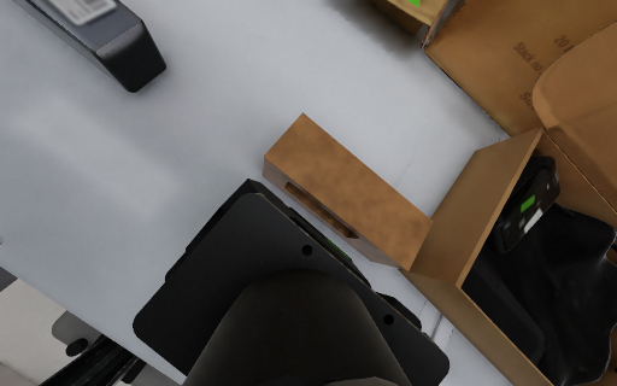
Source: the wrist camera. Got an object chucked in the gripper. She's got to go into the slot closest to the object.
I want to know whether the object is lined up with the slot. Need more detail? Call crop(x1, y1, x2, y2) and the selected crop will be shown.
crop(240, 100, 420, 280)
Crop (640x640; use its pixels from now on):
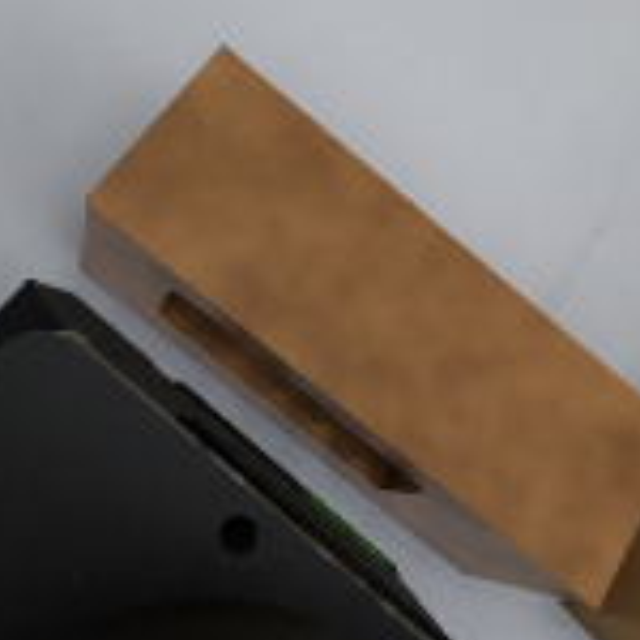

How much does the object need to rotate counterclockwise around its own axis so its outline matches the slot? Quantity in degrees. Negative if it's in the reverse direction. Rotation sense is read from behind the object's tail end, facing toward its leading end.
-2

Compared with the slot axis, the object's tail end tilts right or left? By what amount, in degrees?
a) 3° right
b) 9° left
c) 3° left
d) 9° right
c

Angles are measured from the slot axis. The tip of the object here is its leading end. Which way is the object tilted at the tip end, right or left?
Right

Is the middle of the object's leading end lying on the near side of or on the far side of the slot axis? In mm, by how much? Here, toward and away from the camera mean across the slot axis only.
Unclear from this view: somewhere between 11 mm to the near side and 6 mm to the far side. A closer look or another angle would help.

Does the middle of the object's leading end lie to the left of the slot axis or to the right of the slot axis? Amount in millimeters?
right, 10 mm
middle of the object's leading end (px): (280, 474)
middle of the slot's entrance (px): (285, 397)
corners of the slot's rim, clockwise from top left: (172, 286), (431, 493), (380, 490), (155, 312)
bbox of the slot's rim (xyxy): [155, 286, 431, 493]
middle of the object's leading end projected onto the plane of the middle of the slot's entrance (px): (315, 423)
